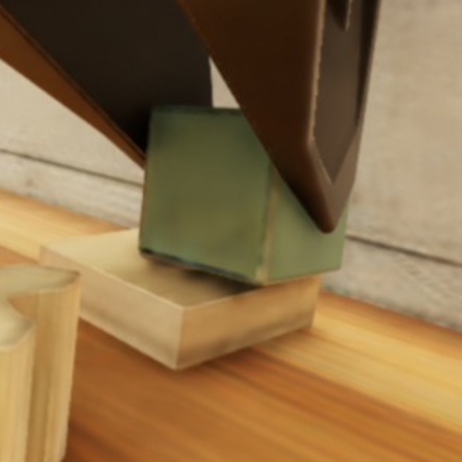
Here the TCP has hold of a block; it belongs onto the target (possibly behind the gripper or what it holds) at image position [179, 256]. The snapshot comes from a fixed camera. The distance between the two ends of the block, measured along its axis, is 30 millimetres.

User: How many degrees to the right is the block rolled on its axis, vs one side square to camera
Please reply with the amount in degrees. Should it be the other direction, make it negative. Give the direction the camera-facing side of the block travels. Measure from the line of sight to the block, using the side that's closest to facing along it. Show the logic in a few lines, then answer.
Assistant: Across its bottom, its midline runs from [180, 247] to [306, 280]
Square to the camera, that would run from [164, 252] to [315, 272]
So it's rolled about 33° to the left
=> -33
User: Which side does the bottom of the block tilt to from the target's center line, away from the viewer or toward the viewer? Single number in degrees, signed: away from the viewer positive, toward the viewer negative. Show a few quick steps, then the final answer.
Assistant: If it were straight, the block would be seen about 74° from end-on
It's seen about 79° from end-on
Its tail end leans 79 - 74 = 5° away from the viewer, so its bottom points toward the viewer
=> -5
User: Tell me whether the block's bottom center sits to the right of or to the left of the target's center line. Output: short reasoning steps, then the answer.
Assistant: Bottom at [237, 262], target at [179, 256]
Gap along the axis ≈ 2.4 mm
Pushed straight on, it lands at [236, 274]
Its miss has a component of 58.6 px to the right
Scale that way ≈ 4.95 px/mm
Offset = 58.6 / 4.95 = 11.8 mm
=> Right
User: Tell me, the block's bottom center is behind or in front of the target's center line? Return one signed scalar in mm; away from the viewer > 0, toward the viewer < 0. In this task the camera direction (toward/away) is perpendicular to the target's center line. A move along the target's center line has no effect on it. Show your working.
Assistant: Bottom at [237, 262], target at [179, 256]
Gap along the axis ≈ 2.4 mm
Pushed straight on, it lands at [236, 274]
Its miss has a component of 9.1 px toward the viewer
Scale that way ≈ 1.38 px/mm
Offset = 9.1 / 1.38 = 6.6 mm
=> -6.6
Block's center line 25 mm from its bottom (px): [251, 137]
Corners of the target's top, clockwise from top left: [38, 241], [174, 223], [323, 271], [187, 308]
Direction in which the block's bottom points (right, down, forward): [-0.08, 0.99, 0.10]
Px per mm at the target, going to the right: 4.7
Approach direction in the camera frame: [-0.09, 0.98, 0.19]
